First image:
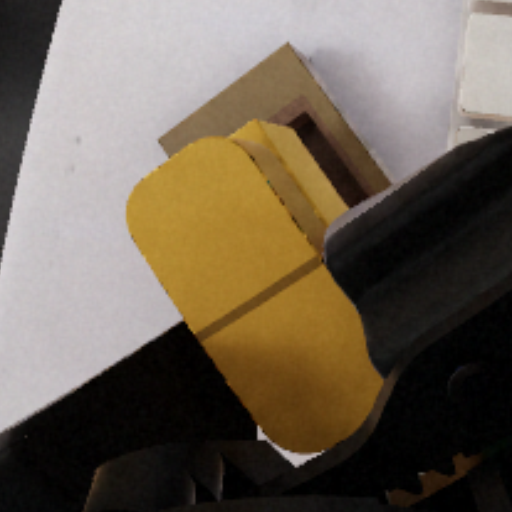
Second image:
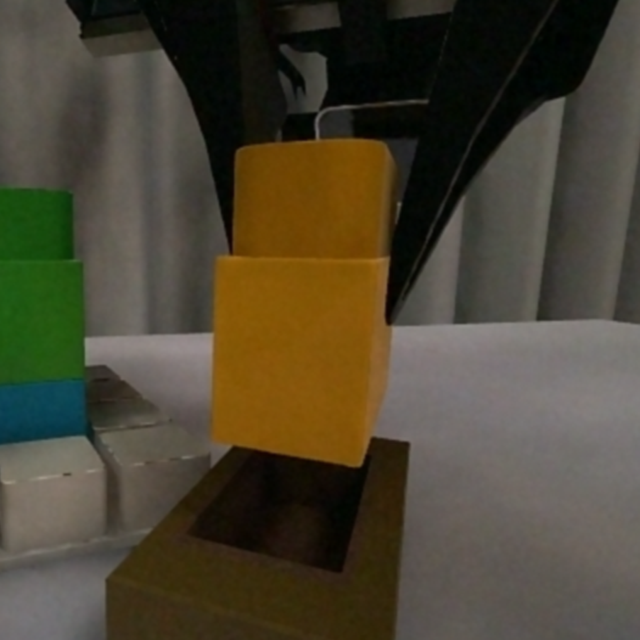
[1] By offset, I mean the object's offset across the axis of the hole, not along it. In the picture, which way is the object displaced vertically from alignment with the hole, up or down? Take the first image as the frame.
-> Down

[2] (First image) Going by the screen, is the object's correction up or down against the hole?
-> The correction is up on the screen.

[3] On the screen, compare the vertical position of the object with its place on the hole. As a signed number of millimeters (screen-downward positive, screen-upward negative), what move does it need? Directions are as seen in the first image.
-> -4.2 mm
